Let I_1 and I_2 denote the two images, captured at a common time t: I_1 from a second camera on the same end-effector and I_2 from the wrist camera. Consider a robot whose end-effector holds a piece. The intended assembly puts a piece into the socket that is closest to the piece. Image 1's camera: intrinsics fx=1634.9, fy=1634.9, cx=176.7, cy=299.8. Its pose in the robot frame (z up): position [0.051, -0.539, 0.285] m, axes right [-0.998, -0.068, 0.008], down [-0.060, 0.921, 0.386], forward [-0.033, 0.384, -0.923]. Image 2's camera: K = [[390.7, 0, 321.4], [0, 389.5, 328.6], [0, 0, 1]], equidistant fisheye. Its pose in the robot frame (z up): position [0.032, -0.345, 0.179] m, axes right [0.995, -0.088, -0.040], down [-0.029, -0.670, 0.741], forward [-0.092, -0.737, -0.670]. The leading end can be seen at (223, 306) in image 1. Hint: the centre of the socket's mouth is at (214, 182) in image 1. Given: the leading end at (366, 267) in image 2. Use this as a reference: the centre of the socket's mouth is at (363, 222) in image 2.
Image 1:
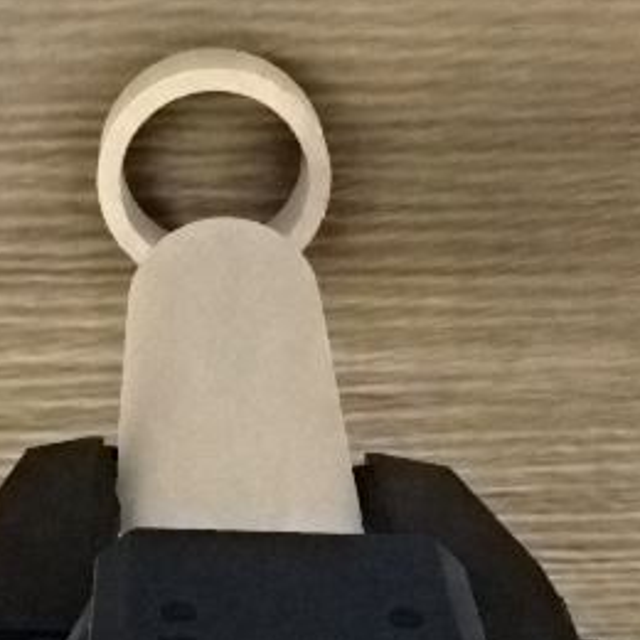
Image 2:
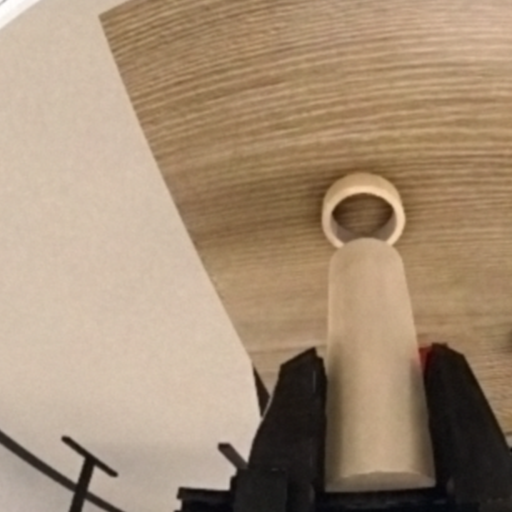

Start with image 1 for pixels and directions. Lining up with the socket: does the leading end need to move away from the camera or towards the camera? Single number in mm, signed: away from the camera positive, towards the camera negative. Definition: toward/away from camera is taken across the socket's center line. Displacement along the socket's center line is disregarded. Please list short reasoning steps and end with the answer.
Image 1: leading end at (223, 306), socket at (214, 182)
Image 2: leading end at (366, 267), socket at (363, 222)
Let g be the gap along the axis, d the offset away from image 1's camera, and s the offset to the right in image 1
s ≈ -0.2 mm
In image 1 it looks 18.8 mm out along the axis: 0.32 g + 0.95 d = 18.8
In image 2 it looks 18.2 mm out along the axis: 0.53 g - 0.84 d + 0.1 s = 18.2
Solving: g = 42.9 mm, d = 5.4 mm
Answer: -5.4

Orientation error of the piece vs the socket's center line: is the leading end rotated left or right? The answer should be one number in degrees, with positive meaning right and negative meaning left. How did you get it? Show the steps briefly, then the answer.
Leading end at (223, 306)
50 mm back along its center line: (233, 469)
If it were straight, that would be at (237, 464)
The difference has a component of 5.0 px left
At about 8.11 px/mm, that's 5.0 / 8.11 = 0.6 mm
Its rear end leans asin(0.6 / 50) = 1° that way, so its leading end points right
Answer: 1

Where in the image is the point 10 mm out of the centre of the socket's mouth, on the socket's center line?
(215, 201)

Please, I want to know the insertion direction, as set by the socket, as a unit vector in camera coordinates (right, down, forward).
[-0.01, -0.39, 0.92]

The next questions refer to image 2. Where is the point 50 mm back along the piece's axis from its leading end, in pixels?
(373, 368)

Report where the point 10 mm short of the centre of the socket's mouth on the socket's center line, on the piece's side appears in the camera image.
(364, 233)

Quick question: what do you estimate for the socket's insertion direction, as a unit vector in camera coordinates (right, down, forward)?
[0.04, -0.74, 0.67]

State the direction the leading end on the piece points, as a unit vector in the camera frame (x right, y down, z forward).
[0.03, -0.73, 0.68]

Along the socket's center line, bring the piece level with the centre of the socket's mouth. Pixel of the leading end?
(361, 213)

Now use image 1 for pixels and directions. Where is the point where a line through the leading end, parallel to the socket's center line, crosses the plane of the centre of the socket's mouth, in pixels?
(215, 211)

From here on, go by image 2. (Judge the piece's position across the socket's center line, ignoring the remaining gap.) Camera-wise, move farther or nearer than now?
Farther
